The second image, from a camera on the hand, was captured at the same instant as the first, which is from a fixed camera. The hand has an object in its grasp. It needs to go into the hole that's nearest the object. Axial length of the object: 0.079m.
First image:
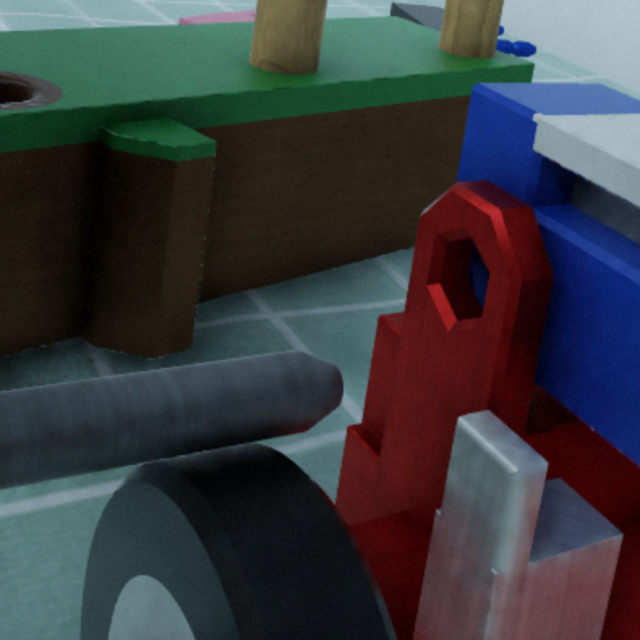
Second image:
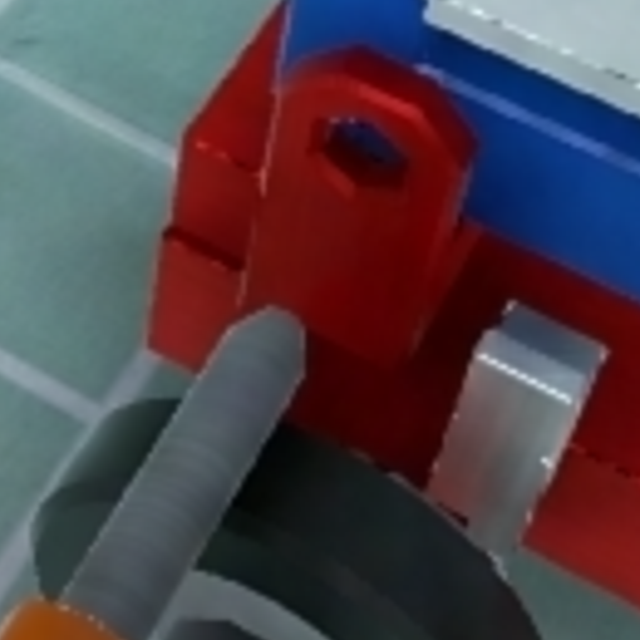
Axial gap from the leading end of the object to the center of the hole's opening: 13.1 mm
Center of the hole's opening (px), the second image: (359, 161)
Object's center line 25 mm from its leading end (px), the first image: (84, 426)
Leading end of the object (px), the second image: (283, 323)
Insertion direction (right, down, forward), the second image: [0.48, -0.60, 0.64]
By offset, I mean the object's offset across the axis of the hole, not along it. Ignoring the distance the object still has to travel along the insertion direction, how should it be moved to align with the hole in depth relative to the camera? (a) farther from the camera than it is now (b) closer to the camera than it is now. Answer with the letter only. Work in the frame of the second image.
b
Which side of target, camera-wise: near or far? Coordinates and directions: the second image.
Far.
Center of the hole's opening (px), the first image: (457, 279)
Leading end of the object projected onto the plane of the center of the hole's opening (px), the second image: (344, 225)
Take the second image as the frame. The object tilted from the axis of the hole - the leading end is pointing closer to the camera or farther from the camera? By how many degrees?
Farther, 1°
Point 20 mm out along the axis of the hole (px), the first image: (284, 300)
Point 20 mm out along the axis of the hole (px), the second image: (262, 315)
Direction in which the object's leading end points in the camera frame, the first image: [0.78, 0.01, 0.62]
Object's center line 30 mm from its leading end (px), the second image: (127, 581)
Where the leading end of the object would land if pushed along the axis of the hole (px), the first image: (441, 366)
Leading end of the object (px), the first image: (334, 384)
